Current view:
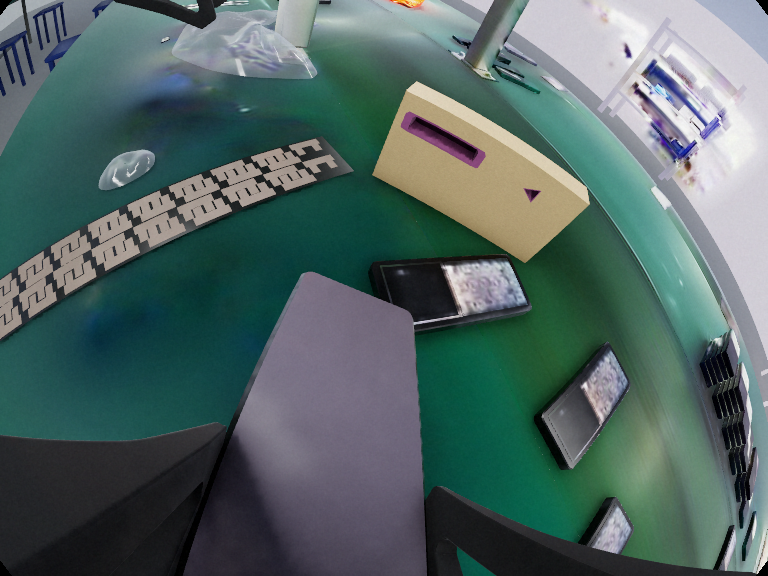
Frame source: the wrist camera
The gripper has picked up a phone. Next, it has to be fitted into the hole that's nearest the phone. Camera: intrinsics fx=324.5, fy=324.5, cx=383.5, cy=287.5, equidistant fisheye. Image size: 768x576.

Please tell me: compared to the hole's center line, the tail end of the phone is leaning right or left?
right
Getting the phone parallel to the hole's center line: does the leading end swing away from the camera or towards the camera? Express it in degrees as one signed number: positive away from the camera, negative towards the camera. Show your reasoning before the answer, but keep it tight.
If it were straight, the phone would be seen about 61° from end-on
It's seen about 32° from end-on
Its tail end leans 61 - 32 = 29° towards the camera, so its leading end points away from the camera
So: -29
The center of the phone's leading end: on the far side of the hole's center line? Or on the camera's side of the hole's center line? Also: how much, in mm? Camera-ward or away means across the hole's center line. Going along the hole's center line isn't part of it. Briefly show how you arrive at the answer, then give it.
Leading end at (356, 299), hole at (443, 139)
Gap along the axis ≈ 148.6 mm
Pushed straight in, it lands at (440, 147)
Its miss has a component of 8.1 px away from the camera
Scale that way ≈ 1.13 px/mm
Offset = 8.1 / 1.13 = 7.2 mm
So: 7.2 mm to the far side
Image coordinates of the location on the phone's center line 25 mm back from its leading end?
(349, 334)
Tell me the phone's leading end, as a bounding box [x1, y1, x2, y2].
[300, 267, 412, 328]
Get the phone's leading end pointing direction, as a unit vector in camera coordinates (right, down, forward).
[0.03, -0.50, 0.87]
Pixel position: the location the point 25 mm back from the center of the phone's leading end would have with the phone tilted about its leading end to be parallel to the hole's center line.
(331, 346)
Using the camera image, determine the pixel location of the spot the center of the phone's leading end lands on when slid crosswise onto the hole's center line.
(357, 291)
